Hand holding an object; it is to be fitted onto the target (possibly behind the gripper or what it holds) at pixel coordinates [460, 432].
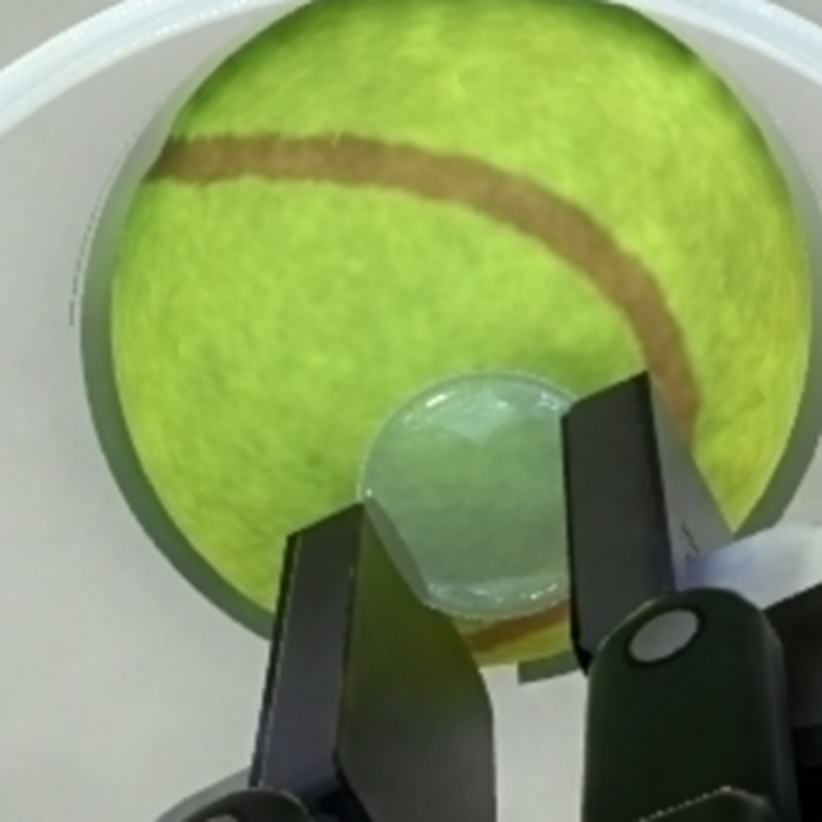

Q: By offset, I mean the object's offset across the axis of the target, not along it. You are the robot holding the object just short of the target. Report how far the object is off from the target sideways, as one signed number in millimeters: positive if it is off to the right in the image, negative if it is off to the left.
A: +2.6 mm
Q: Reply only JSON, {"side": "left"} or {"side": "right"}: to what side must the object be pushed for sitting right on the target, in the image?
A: {"side": "left"}
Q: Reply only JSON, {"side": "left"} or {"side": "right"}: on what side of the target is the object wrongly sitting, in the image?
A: {"side": "right"}
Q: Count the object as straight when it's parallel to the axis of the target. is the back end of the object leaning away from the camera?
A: yes
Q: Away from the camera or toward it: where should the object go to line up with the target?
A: Toward it
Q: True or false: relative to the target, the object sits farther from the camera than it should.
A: True
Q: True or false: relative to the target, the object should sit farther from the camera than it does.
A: False
